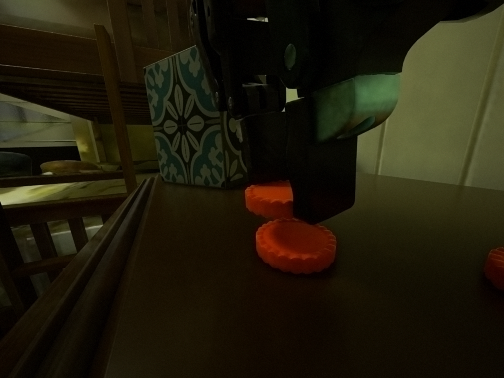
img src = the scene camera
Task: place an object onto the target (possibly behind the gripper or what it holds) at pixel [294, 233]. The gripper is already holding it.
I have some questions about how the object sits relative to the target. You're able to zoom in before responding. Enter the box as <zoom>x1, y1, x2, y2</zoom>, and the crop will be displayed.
<zoom>190, 130, 370, 310</zoom>
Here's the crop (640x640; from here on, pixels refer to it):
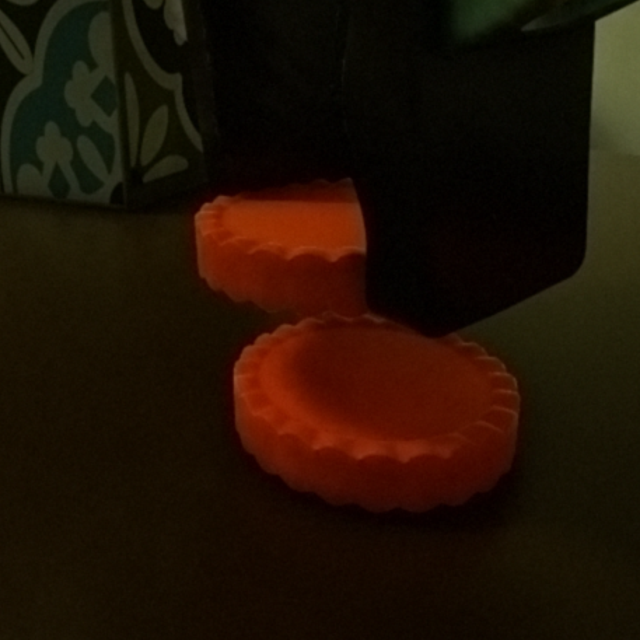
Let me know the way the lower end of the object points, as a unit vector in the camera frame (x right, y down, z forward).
[0.05, 0.96, 0.26]
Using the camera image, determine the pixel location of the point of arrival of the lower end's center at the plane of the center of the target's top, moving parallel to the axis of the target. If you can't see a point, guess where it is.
(331, 353)
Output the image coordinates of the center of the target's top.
(369, 369)
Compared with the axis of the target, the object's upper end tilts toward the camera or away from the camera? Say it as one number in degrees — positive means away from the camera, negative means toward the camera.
-1.0
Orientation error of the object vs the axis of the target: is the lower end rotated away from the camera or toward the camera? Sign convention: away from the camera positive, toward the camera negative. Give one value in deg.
+1.0
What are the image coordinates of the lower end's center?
(332, 262)
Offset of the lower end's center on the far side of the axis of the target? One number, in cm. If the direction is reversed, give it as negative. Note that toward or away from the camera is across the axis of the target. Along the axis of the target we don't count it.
+0.34
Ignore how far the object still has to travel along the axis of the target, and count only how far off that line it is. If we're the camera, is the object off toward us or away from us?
away from us
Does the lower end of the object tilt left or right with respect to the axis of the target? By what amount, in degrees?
right, 0.8°
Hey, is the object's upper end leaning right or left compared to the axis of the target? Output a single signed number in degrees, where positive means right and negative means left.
-0.8
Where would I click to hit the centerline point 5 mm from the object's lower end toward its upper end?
(331, 222)
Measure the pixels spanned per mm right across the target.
8.8
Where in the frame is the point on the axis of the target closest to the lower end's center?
(372, 273)
